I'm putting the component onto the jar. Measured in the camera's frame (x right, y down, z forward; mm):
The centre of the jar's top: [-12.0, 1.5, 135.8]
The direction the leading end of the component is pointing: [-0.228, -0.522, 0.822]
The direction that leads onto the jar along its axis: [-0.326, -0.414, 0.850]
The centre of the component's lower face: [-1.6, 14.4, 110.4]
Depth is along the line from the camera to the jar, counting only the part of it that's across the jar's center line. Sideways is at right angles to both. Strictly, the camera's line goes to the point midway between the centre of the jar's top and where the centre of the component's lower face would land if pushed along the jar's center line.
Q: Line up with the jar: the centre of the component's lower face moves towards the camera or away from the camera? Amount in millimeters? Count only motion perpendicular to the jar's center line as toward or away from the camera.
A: towards, 0.7 mm
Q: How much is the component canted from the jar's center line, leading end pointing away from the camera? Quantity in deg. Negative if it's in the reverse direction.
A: -3
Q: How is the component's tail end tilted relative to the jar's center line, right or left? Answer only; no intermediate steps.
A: left
